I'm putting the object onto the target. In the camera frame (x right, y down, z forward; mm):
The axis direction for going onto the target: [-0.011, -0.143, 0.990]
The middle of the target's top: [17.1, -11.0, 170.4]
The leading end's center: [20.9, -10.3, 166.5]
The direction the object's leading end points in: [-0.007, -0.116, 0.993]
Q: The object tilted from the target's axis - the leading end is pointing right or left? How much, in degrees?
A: 0°
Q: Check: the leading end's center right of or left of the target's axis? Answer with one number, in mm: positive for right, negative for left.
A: 3.8
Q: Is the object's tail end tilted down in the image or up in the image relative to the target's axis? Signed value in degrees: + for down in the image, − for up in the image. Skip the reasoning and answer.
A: -2
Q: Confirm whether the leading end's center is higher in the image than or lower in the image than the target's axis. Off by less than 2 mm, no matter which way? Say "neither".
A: neither
